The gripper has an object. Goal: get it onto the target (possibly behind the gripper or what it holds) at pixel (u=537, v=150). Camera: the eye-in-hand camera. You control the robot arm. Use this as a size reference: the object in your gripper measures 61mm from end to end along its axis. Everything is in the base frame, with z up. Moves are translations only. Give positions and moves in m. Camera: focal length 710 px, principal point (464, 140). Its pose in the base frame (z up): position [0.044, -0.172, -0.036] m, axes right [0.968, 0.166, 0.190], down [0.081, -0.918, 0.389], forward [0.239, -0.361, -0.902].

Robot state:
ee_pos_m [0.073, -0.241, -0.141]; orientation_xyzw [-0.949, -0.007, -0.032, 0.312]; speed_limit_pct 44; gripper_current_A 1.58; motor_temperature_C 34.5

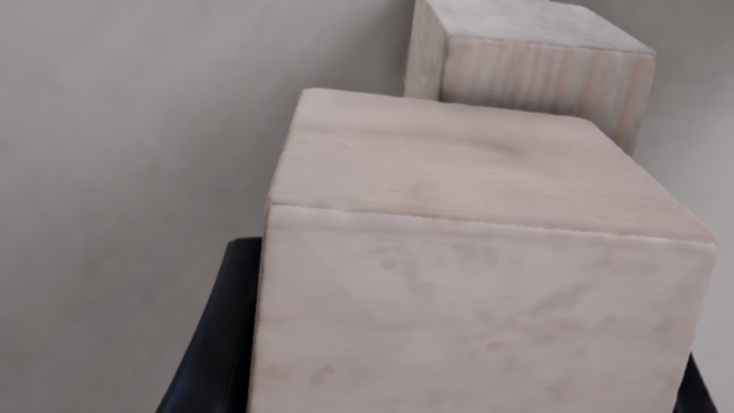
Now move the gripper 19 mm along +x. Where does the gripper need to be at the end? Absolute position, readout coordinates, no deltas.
[0.092, -0.241, -0.141]

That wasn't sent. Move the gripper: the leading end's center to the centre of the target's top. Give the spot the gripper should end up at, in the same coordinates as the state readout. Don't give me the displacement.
[0.096, -0.222, -0.148]
